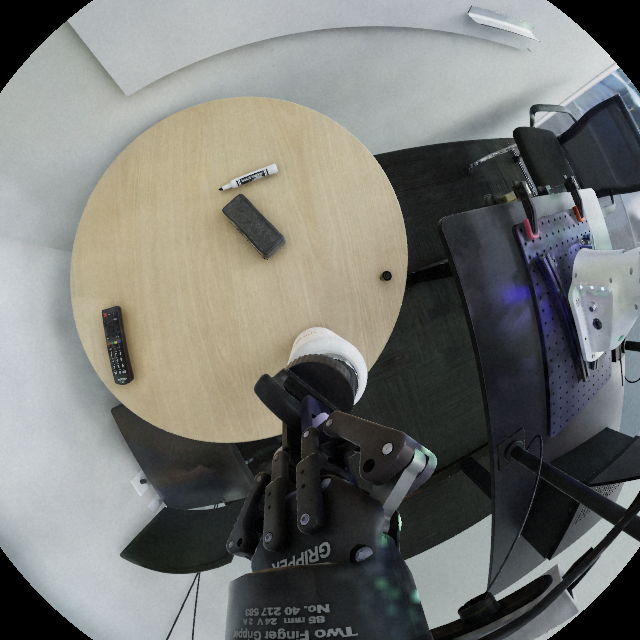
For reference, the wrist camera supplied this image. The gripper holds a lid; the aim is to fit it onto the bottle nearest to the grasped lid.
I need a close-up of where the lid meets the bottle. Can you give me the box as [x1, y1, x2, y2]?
[220, 320, 400, 500]
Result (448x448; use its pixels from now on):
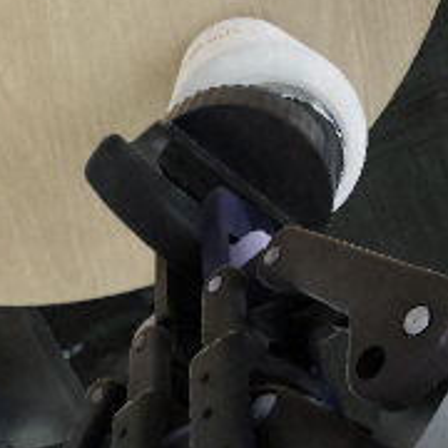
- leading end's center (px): [240, 172]
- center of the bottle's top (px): [274, 165]
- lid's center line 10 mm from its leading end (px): [237, 184]
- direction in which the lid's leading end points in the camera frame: [0.10, -0.19, 0.98]
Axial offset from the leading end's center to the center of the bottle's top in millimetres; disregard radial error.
Unclear from this far: roughly 0 to 20 mm. A closer look would settle it.
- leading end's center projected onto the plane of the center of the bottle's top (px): [238, 160]
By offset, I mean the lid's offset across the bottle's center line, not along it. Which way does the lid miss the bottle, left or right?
left
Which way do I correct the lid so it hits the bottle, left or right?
right
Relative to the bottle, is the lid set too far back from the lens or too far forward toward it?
Too far forward toward the lens, 5.8 mm.
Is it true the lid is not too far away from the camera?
Yes
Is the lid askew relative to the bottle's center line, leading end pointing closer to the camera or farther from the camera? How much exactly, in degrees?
6.9 degrees closer
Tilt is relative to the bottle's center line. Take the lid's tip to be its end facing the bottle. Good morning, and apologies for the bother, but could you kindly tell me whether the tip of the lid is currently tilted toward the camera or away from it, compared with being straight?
Toward
